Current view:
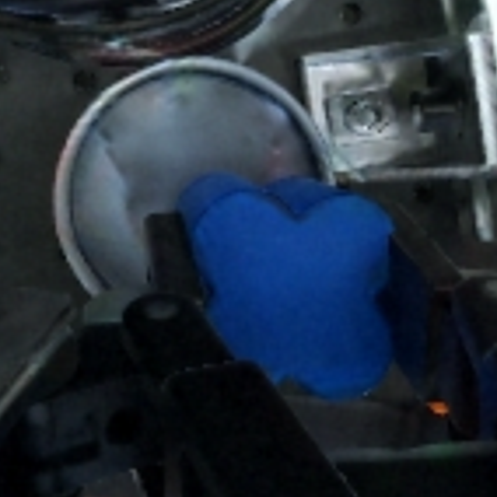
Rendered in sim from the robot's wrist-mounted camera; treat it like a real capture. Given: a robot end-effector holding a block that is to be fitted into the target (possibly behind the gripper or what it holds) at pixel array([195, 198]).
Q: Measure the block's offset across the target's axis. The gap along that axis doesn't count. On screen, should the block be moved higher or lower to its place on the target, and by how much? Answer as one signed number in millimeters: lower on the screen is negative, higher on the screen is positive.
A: +12 mm
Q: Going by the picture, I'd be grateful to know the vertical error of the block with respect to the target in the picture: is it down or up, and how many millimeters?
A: Down, 12 mm
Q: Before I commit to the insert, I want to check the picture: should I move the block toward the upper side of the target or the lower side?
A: Move it toward the upper side in the picture.
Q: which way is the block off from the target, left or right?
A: right
